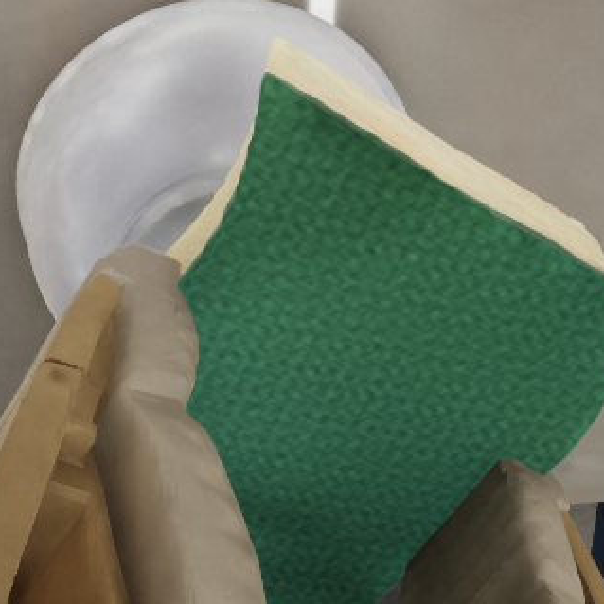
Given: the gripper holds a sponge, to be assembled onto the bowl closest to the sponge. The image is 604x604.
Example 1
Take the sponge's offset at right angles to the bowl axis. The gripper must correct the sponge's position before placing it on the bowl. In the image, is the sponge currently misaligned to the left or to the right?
To the right
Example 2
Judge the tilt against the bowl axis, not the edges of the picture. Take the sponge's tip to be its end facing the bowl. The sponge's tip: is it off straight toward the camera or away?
Toward, by 4°.
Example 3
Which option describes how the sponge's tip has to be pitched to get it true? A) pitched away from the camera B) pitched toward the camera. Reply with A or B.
A
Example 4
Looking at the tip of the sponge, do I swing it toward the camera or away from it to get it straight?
Away
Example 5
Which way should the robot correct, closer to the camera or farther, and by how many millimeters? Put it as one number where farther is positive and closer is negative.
+1 mm
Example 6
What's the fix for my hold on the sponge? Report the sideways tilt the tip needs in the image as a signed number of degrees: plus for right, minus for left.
-9°
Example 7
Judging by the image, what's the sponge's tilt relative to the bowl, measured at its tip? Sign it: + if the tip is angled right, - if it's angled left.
9°
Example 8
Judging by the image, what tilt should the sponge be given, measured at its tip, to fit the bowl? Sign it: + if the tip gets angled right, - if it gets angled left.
-9°
